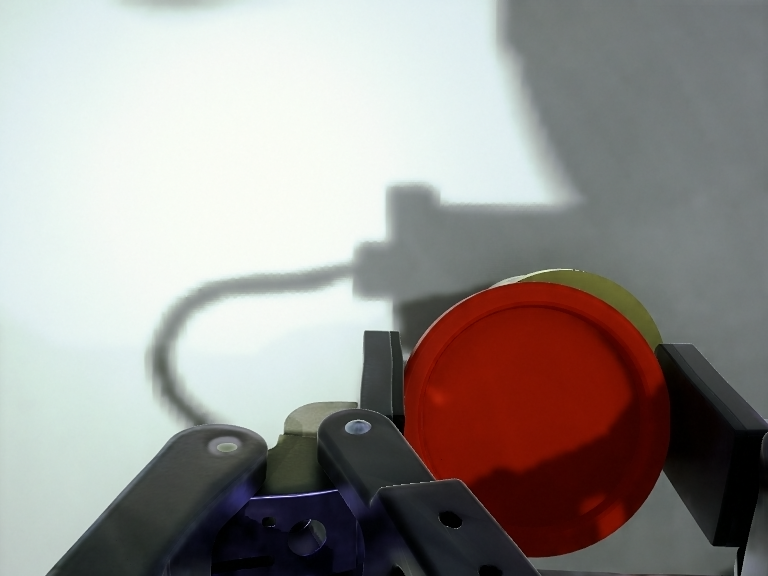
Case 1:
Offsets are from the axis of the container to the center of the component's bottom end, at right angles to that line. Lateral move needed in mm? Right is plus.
12 mm

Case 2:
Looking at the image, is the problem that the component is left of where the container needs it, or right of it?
It's left of it.

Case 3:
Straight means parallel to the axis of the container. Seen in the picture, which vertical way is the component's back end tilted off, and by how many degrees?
Up, 6°

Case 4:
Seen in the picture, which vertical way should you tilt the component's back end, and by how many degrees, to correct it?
Down, 6°

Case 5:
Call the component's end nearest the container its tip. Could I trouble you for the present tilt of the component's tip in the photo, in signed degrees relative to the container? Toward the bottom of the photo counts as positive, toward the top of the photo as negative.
+6°

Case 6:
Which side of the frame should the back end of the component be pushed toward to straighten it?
Left

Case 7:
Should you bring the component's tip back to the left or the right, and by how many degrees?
The right, 2°

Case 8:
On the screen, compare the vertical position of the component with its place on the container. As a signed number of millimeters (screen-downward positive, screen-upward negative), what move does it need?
-4 mm
